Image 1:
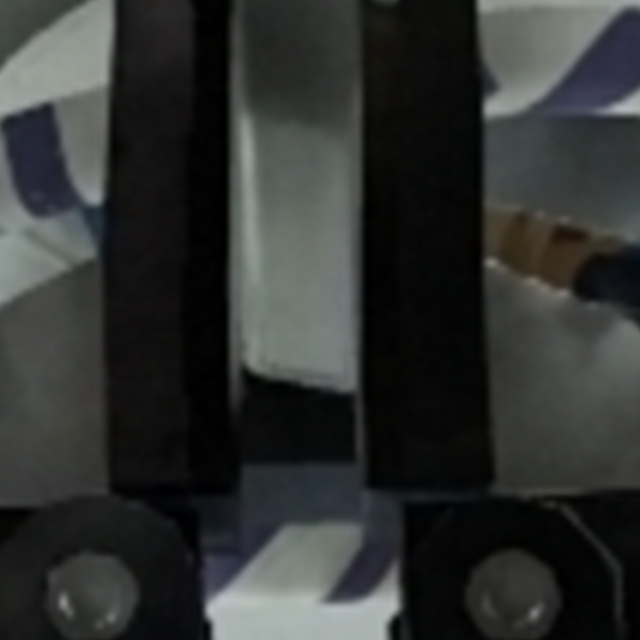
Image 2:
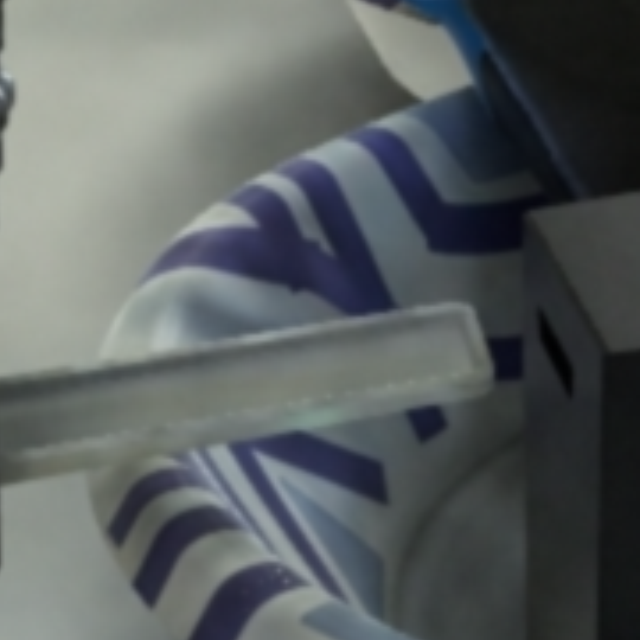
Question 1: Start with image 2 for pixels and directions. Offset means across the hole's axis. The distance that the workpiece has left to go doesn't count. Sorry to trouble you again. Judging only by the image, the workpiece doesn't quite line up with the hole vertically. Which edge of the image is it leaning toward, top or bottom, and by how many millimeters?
Top, 1 mm
